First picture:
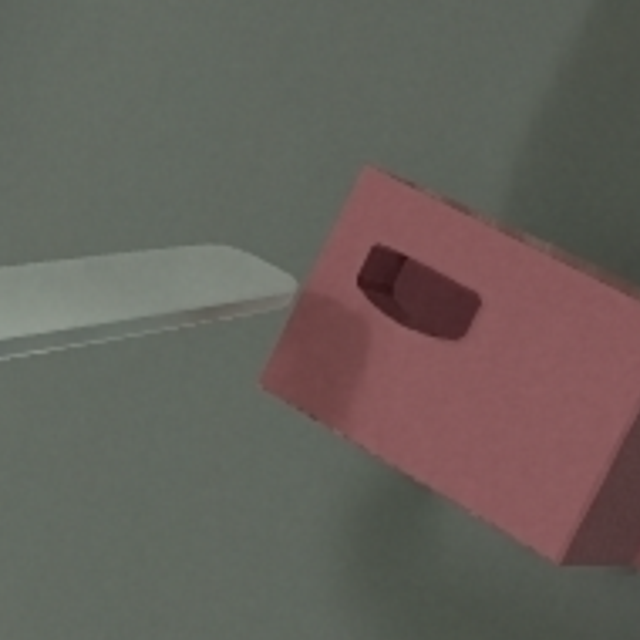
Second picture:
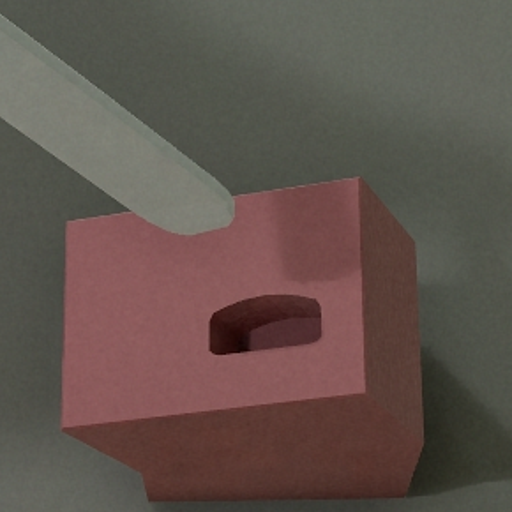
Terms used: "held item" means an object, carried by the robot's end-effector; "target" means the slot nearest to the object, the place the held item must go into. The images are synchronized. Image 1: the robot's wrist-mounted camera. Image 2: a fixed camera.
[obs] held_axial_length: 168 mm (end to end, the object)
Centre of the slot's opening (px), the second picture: (264, 322)
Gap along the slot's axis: 30 mm
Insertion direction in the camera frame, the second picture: [0.31, 0.31, 0.90]
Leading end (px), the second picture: (209, 222)
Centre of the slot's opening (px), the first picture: (415, 296)
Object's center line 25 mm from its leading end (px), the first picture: (173, 285)
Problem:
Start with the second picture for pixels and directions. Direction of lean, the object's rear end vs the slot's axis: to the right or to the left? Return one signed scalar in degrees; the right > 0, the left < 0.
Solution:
-11
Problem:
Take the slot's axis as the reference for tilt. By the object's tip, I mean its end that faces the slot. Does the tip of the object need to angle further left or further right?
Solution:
Further left
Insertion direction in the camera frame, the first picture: [0.52, 0.14, 0.84]
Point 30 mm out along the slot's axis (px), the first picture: (304, 263)
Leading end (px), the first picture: (263, 272)
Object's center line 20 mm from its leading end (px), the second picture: (111, 149)
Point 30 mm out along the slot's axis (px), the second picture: (177, 249)
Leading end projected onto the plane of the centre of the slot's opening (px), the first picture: (376, 303)
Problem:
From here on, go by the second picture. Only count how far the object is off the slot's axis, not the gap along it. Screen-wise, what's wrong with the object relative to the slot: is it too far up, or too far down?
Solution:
It's too far up on the screen.
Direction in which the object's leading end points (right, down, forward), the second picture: [0.49, 0.38, 0.78]
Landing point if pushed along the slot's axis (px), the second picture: (292, 297)
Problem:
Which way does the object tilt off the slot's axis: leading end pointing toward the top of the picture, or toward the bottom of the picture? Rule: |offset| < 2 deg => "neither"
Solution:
Down
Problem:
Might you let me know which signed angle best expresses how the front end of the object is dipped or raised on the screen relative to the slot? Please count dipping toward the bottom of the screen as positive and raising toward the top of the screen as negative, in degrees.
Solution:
+6°
